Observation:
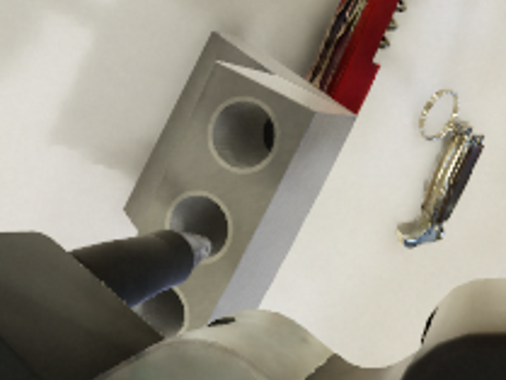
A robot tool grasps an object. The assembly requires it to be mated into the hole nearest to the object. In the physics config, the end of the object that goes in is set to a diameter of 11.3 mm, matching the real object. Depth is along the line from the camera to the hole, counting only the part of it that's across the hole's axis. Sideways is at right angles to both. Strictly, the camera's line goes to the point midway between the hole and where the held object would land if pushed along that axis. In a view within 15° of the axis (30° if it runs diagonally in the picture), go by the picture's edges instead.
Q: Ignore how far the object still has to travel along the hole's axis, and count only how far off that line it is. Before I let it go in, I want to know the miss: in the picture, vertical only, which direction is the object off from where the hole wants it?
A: Down
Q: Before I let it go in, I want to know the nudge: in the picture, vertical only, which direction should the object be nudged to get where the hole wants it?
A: Up
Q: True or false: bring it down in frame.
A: False
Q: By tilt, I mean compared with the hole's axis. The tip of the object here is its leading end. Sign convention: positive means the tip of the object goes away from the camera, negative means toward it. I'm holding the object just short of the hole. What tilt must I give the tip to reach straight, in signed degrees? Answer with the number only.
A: -5
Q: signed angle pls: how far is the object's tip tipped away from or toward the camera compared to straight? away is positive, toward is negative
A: +5°
